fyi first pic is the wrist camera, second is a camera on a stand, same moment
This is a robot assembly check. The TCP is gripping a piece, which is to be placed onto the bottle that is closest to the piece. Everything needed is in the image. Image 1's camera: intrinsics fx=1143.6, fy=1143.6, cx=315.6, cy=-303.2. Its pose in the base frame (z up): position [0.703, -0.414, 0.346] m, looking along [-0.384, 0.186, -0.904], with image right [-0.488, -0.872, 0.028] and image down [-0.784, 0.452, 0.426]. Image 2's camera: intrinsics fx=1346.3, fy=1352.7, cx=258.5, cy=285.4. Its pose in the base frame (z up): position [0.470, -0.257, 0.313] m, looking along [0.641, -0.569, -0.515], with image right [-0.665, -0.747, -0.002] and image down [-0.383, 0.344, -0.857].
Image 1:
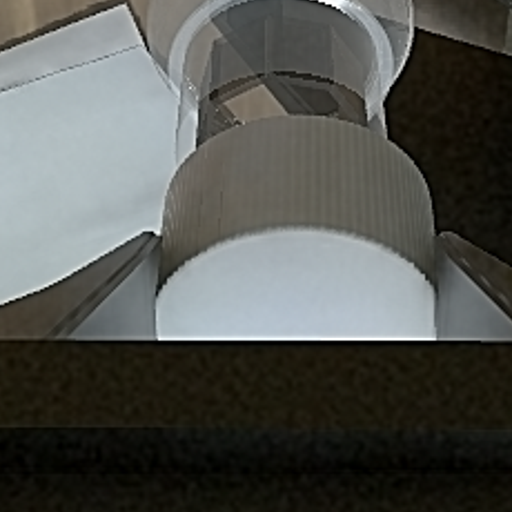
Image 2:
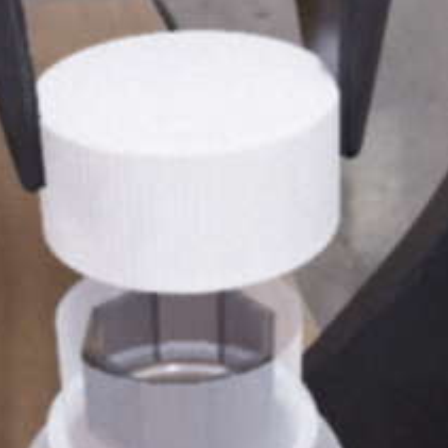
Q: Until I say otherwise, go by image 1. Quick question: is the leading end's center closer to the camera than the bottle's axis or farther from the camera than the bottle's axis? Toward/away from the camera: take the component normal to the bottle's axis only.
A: closer
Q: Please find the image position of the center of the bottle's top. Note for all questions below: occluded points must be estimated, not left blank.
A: (280, 138)
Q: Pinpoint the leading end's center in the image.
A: (298, 213)
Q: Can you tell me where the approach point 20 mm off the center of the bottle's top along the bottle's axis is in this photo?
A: (280, 253)
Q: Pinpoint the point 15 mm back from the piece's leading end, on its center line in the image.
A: (297, 312)
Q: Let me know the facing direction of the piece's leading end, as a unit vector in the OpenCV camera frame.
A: [-0.01, -0.43, 0.90]
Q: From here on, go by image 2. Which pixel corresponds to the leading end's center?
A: (192, 217)
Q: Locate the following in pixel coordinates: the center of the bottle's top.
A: (179, 329)
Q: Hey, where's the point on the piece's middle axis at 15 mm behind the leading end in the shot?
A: (186, 106)
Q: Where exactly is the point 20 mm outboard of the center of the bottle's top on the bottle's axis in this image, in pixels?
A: (174, 192)
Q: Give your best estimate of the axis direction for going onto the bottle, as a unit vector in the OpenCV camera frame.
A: [0.00, 0.86, 0.51]
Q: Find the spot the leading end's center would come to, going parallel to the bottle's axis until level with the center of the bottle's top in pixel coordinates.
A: (195, 320)
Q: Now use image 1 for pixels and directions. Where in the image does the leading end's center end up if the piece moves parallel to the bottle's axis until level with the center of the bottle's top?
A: (296, 129)
